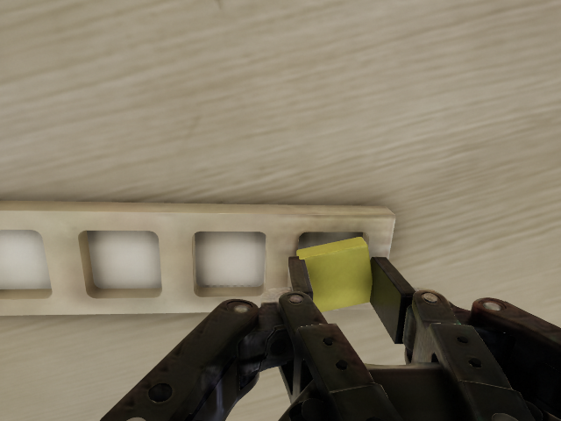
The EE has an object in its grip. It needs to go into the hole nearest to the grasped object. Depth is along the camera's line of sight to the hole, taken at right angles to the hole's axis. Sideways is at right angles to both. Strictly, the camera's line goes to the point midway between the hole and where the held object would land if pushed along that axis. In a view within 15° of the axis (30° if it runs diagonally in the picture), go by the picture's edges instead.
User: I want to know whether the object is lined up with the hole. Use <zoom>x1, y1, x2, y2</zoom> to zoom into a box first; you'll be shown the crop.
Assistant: <zoom>200, 180, 360, 340</zoom>
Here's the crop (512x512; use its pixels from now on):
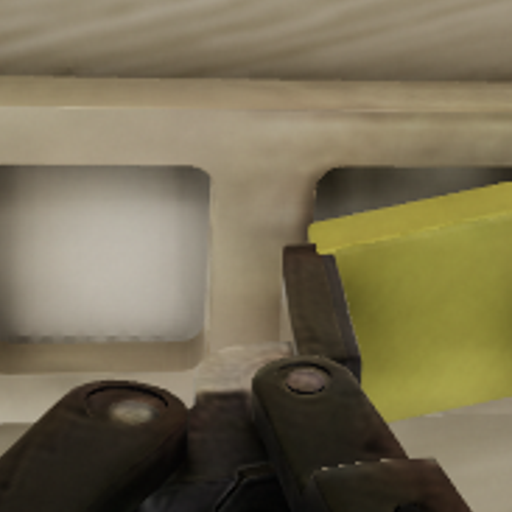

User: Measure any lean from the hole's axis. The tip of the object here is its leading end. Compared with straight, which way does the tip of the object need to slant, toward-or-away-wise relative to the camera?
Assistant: Toward the camera

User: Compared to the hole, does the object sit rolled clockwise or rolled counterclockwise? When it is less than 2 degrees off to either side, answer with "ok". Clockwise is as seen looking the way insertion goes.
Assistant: Counterclockwise

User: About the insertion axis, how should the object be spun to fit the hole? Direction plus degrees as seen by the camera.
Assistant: CW 14°

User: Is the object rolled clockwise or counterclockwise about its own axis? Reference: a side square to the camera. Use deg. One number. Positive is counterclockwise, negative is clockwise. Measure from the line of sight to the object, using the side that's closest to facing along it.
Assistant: -12

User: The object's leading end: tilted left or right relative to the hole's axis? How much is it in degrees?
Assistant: 1 degree right

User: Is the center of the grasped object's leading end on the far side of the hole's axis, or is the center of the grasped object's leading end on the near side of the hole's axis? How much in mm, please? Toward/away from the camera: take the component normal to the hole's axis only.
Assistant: 1.6 mm to the near side

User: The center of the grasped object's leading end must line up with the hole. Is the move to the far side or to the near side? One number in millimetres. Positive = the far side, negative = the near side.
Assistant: 1.6

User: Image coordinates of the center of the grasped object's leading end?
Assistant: (426, 288)

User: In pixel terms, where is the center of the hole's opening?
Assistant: (420, 271)

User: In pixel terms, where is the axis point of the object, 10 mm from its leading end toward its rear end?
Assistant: (440, 320)

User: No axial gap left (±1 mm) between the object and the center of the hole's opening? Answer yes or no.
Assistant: No

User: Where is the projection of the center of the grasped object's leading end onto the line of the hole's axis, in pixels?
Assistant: (431, 295)

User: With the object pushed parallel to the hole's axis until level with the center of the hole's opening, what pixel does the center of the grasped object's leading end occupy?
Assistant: (414, 264)
